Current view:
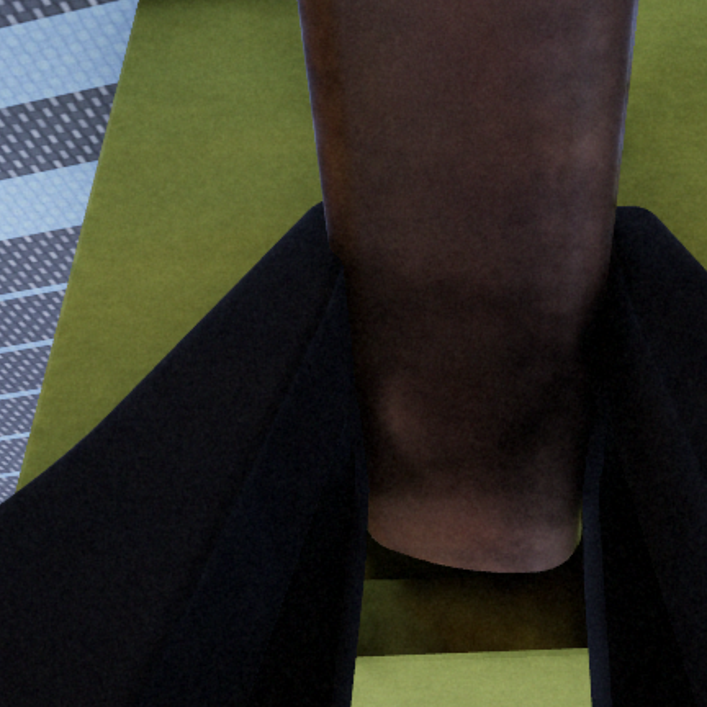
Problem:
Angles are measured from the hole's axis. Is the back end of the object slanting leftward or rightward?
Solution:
It slants rightward.
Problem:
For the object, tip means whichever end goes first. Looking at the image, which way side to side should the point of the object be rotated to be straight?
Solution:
Right
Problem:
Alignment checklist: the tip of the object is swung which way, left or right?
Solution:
left
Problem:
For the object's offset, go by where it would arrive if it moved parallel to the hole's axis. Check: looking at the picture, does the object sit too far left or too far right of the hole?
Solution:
Too far right
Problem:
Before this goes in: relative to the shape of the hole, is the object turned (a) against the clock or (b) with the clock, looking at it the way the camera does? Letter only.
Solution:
b
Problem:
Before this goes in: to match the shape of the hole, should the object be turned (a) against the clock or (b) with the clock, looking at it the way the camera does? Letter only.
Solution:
a
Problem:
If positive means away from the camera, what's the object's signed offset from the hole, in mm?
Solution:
-4.2 mm
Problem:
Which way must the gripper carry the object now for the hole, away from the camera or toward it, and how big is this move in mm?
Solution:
Away from the camera, 4.2 mm.
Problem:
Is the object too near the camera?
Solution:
Yes
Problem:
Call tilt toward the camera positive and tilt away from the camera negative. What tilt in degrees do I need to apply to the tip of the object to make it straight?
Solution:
-5°
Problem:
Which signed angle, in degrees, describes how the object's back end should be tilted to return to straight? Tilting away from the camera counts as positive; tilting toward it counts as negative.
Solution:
-5°
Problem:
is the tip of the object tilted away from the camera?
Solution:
no
